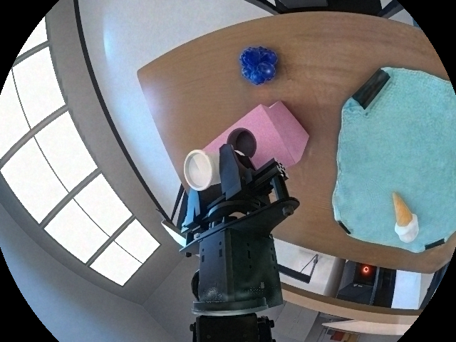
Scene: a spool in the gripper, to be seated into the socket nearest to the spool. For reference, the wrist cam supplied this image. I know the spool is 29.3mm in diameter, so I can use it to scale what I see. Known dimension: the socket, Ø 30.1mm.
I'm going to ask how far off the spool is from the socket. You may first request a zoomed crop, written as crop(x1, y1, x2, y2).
crop(170, 120, 280, 230)
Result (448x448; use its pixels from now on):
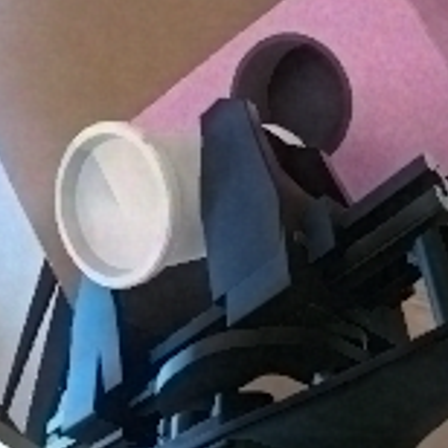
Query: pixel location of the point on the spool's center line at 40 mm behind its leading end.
[144, 201]
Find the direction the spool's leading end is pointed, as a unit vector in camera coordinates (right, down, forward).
[0.58, -0.08, 0.81]
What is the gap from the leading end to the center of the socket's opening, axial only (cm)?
1.3 cm
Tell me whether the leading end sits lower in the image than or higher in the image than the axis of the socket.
Lower
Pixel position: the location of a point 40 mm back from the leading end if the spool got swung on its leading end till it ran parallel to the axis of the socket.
[151, 224]
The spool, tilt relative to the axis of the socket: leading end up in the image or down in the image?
Down
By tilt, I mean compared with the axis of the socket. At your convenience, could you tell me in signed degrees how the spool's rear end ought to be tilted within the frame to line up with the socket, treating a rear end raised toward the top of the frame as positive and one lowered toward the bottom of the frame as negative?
-6°
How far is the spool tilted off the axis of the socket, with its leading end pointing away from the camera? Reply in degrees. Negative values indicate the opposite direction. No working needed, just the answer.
-1
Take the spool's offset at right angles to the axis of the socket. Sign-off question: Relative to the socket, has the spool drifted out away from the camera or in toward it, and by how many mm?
Out away from the camera, 4 mm
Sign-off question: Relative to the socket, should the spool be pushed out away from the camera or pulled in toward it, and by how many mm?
In toward the camera, 4 mm
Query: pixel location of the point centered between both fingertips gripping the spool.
[210, 183]
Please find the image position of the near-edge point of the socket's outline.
[343, 88]
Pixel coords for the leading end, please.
[264, 188]
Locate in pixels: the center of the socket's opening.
[288, 101]
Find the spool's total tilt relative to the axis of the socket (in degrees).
6 degrees
